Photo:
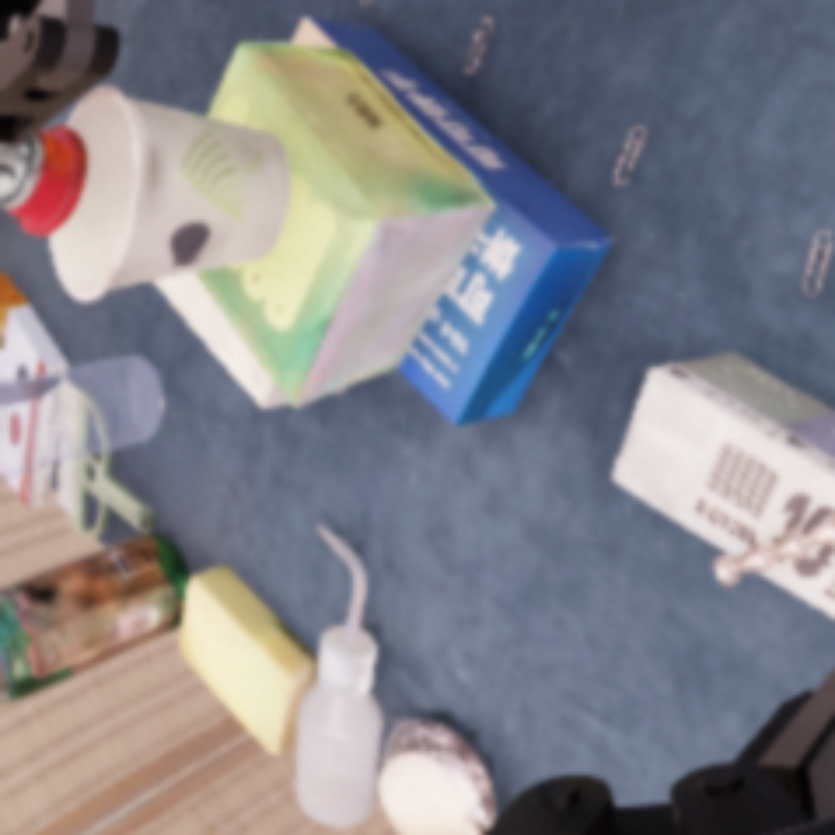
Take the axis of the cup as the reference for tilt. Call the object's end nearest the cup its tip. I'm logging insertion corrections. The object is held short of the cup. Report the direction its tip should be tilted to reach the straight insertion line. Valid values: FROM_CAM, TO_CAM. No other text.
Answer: TO_CAM
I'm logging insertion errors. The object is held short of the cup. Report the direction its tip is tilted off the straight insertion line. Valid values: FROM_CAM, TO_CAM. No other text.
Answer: FROM_CAM
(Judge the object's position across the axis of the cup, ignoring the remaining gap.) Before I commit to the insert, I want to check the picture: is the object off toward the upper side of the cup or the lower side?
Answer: It's off toward the upper side in the picture.
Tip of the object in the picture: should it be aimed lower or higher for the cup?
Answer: higher
